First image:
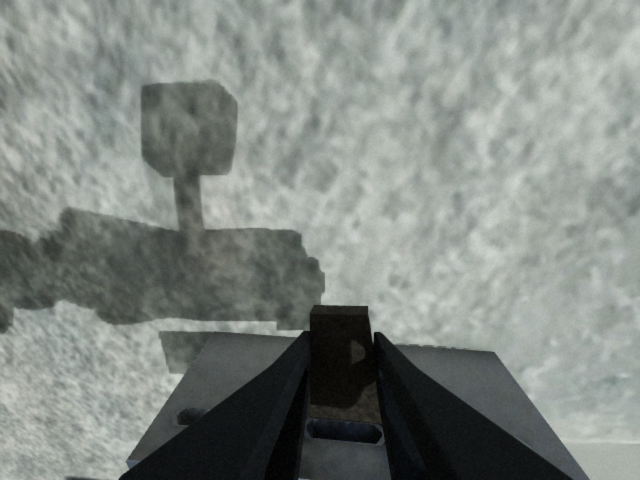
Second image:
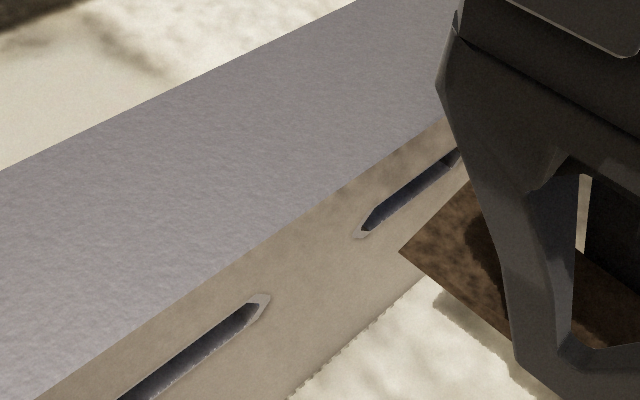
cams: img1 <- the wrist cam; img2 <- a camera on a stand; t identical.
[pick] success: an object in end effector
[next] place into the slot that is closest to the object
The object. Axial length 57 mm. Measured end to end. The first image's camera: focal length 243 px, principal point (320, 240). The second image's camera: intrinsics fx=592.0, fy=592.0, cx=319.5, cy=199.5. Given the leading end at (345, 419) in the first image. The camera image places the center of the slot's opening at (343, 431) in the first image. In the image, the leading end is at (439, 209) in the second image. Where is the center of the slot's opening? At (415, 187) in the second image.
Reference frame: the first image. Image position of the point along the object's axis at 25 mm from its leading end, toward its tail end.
(343, 373)
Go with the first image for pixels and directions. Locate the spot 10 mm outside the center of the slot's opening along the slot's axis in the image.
(345, 417)
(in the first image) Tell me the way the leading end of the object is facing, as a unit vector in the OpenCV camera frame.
[0.06, 0.98, 0.20]
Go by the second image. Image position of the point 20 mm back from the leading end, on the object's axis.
(511, 266)
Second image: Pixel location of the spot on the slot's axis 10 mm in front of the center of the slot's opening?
(449, 212)
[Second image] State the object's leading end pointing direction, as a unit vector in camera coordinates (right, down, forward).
[-0.74, -0.62, 0.26]
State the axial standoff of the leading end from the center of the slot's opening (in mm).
7.6
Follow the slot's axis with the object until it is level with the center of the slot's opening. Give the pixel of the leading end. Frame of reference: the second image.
(413, 190)
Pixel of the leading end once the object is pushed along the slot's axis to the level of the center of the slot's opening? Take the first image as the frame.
(344, 429)
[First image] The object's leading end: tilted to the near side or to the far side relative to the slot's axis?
near side
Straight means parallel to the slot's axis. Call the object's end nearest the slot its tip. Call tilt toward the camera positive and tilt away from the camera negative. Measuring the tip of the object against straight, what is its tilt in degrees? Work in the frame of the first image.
+9°
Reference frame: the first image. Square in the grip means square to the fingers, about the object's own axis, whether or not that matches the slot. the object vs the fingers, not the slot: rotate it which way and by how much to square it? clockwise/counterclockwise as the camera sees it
counterclockwise, 6°
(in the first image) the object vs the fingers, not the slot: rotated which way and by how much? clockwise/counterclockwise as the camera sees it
clockwise, 6°
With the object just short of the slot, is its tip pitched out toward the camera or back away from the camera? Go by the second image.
Out toward the camera
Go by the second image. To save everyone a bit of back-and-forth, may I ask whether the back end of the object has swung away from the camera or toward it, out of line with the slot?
Away
